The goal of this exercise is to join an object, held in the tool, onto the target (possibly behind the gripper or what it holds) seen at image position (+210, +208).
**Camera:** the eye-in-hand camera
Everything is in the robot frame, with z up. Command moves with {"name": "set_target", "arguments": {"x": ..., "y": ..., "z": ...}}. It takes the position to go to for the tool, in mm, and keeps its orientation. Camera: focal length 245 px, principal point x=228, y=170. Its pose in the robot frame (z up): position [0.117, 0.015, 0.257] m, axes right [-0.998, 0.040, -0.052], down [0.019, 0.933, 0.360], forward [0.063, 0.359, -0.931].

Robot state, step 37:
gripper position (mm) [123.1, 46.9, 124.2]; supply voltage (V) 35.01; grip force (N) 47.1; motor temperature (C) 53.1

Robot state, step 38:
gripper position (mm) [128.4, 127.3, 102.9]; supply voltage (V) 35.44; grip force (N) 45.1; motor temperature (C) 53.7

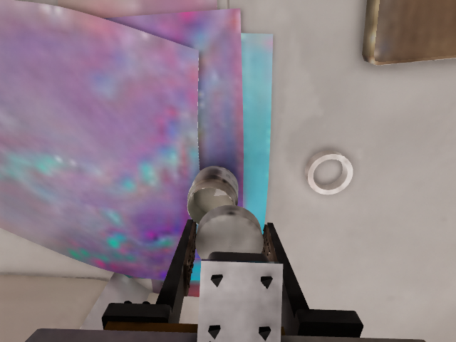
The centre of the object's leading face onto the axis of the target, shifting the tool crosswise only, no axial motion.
{"name": "set_target", "arguments": {"x": 147.7, "y": 128.8, "z": 102.9}}
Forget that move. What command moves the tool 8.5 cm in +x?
{"name": "set_target", "arguments": {"x": 213.4, "y": 127.3, "z": 102.9}}
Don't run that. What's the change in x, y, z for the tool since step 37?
[5.3, 80.4, -21.3]
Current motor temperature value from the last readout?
53.7 C
